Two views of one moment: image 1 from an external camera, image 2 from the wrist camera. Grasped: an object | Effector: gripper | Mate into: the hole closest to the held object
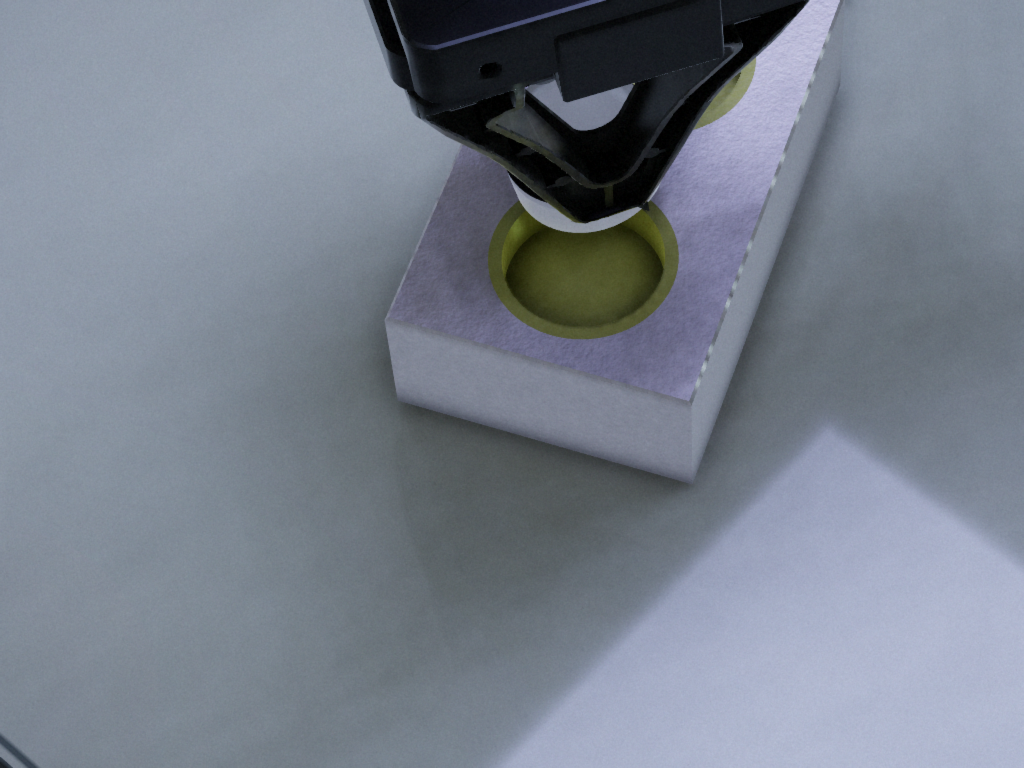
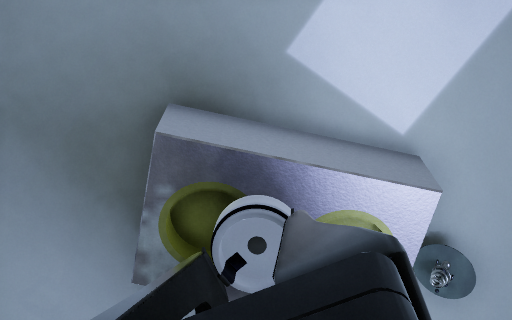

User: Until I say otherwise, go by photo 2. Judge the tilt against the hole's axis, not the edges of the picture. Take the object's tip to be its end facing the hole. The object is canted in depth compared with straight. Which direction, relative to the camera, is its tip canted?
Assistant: Away from the camera
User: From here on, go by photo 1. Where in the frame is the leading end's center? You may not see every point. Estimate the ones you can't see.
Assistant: (590, 166)
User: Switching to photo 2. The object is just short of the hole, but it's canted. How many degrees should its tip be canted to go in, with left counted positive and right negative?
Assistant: +3°
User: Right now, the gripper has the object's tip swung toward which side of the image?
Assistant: Right
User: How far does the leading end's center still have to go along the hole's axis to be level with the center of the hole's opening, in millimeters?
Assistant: 5.4 mm
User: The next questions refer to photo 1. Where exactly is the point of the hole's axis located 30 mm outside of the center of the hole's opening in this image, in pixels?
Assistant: (577, 159)
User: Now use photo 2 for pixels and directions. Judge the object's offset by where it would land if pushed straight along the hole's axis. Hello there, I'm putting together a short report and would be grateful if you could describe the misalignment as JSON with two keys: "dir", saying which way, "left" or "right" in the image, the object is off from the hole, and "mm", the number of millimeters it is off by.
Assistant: {"dir": "right", "mm": 15.0}
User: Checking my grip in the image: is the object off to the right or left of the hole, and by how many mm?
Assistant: Right, 15.0 mm
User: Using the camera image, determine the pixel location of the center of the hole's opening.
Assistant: (210, 228)
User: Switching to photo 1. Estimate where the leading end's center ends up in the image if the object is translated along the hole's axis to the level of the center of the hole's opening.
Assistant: (591, 184)
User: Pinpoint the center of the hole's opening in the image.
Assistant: (583, 257)
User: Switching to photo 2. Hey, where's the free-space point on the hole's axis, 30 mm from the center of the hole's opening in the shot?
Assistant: (201, 286)
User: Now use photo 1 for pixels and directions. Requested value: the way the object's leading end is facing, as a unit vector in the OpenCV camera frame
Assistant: [0.23, 0.47, 0.85]
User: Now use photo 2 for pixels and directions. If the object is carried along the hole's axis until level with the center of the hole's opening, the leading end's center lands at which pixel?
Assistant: (258, 227)
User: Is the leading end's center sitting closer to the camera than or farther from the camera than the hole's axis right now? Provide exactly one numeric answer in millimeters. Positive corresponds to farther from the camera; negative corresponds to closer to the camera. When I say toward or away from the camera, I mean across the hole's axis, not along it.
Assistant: -1.6
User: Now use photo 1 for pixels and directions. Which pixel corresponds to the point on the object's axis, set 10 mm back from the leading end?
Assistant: (577, 136)
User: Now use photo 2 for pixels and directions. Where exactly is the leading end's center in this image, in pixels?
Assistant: (258, 236)
